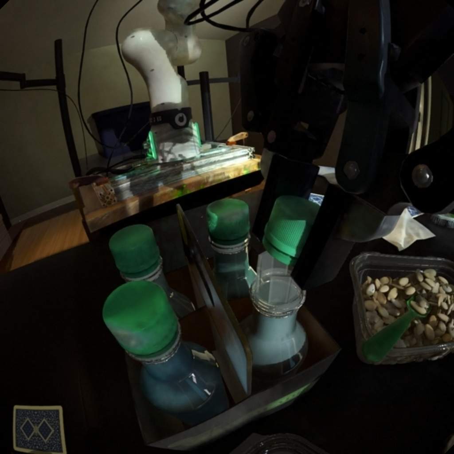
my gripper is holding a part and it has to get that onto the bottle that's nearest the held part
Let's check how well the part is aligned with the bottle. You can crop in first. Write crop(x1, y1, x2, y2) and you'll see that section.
crop(230, 190, 350, 310)
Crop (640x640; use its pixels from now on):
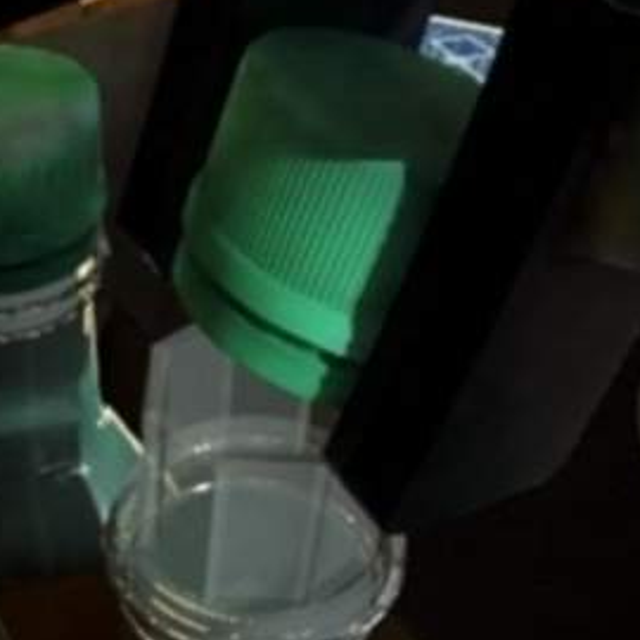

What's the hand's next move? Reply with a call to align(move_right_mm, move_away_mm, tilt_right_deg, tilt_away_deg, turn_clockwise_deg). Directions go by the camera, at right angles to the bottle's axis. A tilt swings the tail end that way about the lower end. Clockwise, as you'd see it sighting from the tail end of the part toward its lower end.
align(-3.2, -5.0, -15, -6, 0)
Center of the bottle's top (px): (274, 385)
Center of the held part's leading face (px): (324, 313)
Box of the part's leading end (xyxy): [172, 226, 468, 418]
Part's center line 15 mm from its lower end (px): (395, 144)
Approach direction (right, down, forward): [0.07, 0.85, 0.52]
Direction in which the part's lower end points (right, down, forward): [-0.21, 0.85, 0.48]
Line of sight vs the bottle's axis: 50°
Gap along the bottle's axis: 3 mm
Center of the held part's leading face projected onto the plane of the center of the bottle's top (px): (319, 348)
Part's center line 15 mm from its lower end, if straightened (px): (342, 143)
